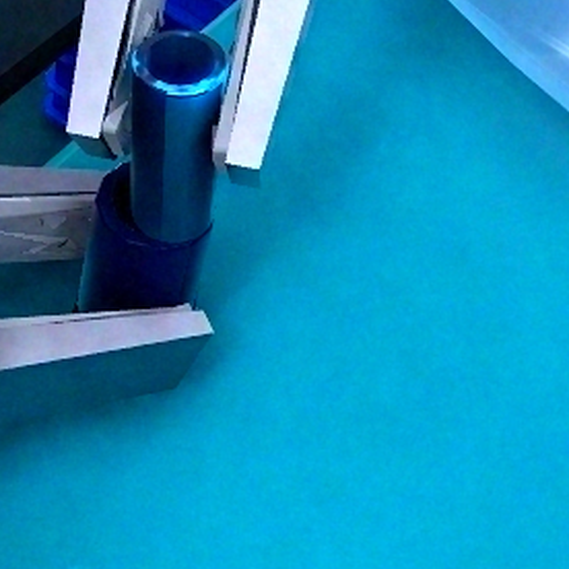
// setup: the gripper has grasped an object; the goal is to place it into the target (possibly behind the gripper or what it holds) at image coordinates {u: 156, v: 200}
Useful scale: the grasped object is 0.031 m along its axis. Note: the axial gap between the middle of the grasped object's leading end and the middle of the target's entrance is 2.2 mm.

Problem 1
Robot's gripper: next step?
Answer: Swing the object's top 6 degrees to the right and 2 degrees further from the camera, pivoting on its leading end. Shift the object 3 mm to the left and 3 mm further from the camera. Then push it straight in.

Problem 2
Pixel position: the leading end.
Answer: [172, 211]

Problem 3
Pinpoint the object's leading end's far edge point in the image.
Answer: [179, 180]

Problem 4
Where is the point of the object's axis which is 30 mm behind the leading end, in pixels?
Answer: [179, 65]

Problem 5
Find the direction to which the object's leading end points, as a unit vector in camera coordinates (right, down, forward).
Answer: [0.02, 0.58, 0.81]

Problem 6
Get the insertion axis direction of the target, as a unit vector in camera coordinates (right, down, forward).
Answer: [-0.10, 0.59, 0.80]

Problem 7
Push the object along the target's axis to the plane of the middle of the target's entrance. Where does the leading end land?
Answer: [170, 220]

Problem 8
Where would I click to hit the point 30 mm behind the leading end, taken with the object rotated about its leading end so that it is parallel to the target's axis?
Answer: [206, 64]
